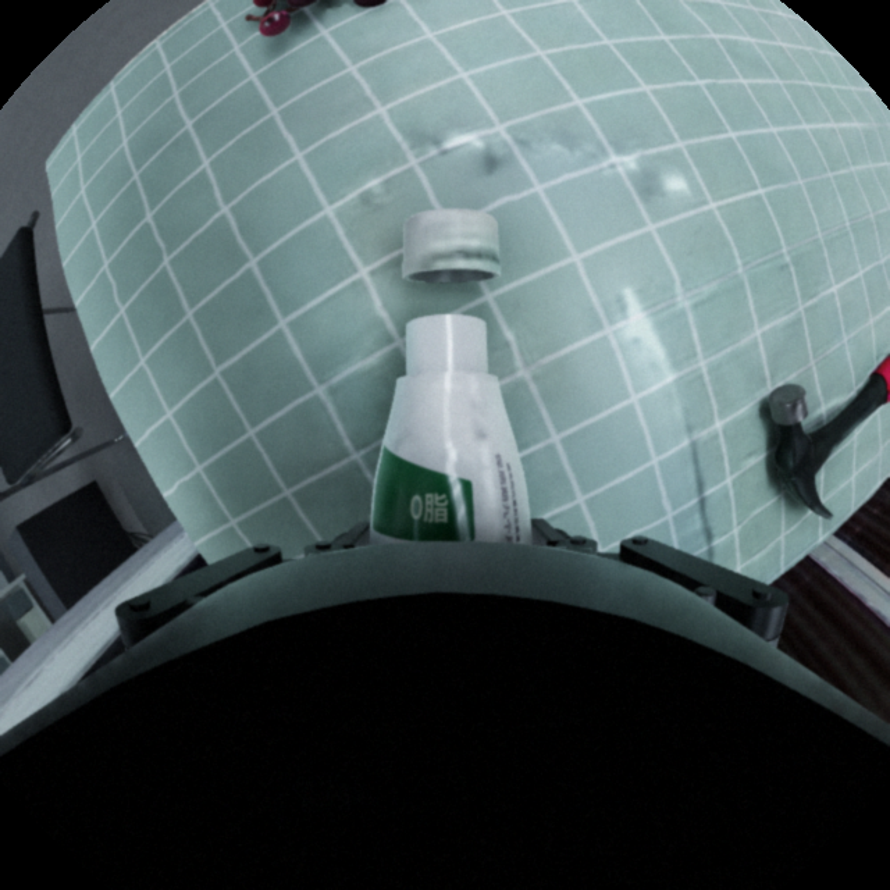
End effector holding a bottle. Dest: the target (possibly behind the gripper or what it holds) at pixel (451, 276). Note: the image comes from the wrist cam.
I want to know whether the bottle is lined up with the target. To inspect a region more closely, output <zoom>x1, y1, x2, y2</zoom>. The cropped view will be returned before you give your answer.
<zoom>220, 230, 620, 630</zoom>
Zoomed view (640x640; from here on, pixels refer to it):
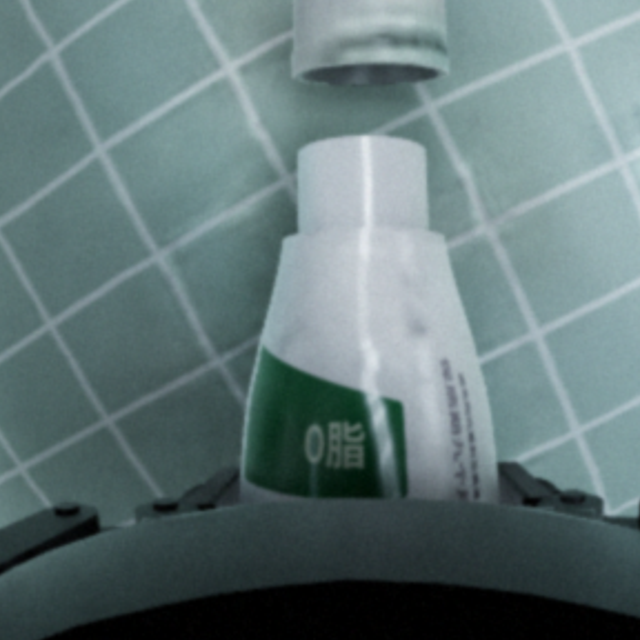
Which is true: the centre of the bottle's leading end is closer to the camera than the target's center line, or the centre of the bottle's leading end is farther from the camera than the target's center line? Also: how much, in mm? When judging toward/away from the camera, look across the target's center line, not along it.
Can't tell exactly from this view: somewhere between 15.0 mm closer and 1.0 mm farther. A closer look or another angle would help.
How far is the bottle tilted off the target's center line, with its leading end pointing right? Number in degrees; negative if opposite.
0
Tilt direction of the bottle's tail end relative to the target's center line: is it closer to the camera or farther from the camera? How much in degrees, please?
Closer, 14 degrees
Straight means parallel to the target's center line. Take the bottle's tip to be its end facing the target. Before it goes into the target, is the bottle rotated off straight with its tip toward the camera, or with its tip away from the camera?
It's rotated with its tip away from the camera.
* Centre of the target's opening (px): (370, 75)
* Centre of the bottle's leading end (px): (361, 153)
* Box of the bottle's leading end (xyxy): [297, 135, 425, 168]
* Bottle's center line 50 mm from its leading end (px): (366, 366)
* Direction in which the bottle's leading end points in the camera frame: [-0.02, -1.00, -0.05]
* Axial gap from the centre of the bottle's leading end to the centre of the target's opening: 19.5 mm
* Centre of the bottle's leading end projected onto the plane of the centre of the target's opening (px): (359, 72)
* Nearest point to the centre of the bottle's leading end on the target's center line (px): (372, 153)
